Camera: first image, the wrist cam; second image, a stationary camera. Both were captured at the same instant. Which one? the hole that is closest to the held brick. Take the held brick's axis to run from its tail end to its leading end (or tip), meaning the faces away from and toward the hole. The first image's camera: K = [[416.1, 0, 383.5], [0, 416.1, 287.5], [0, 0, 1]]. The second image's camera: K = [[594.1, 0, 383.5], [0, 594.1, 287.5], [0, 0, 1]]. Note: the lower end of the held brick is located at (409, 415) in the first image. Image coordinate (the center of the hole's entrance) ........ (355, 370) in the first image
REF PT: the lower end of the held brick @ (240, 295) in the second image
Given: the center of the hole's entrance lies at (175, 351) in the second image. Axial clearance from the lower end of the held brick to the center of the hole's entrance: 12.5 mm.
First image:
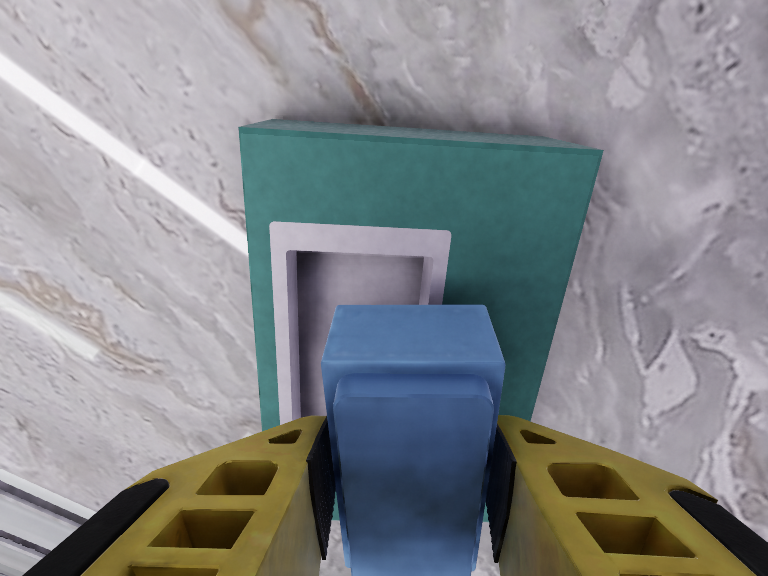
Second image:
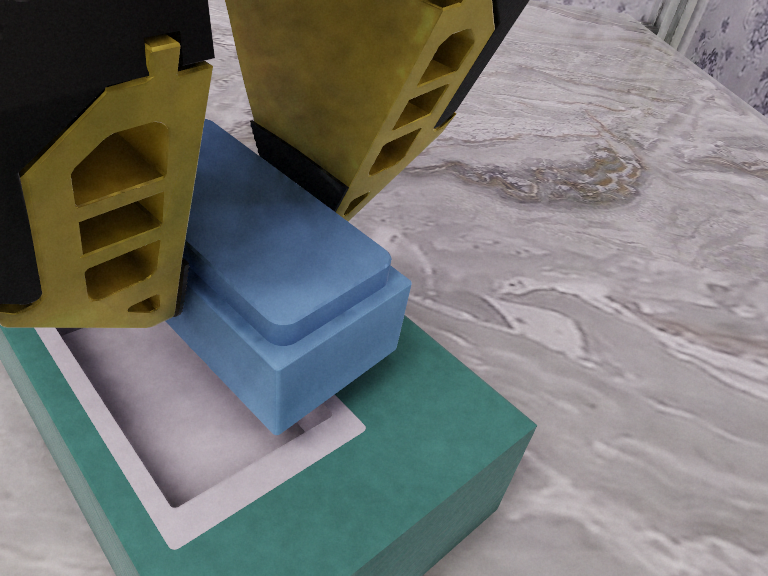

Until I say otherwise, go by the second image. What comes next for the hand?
Tilt the held brick's tail end 5° farther from the camera, pivoting on its leading end. Roll it 5° clockwise, as seen from its tail end. Move the held brick 13.9 mm left and 2.8 mm closer to the camera. Then guide it straight in.
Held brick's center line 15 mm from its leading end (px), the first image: (410, 467)
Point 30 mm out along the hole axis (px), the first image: (351, 459)
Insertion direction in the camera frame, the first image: [-0.03, -0.42, 0.91]
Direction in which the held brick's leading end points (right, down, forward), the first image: [0.04, -0.48, 0.88]
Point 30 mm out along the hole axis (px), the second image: (162, 237)
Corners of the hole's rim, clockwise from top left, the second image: (33, 294), (177, 249), (334, 415), (172, 510)
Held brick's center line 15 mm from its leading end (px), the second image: (237, 241)
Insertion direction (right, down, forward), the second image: [-0.14, 0.77, 0.62]
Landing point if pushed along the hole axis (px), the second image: (240, 337)
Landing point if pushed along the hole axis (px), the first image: (405, 383)
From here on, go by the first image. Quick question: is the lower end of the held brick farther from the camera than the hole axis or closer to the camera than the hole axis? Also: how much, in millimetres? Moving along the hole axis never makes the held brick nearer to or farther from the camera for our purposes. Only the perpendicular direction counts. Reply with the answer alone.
5.1 mm farther
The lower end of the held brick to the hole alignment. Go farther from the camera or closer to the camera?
Closer
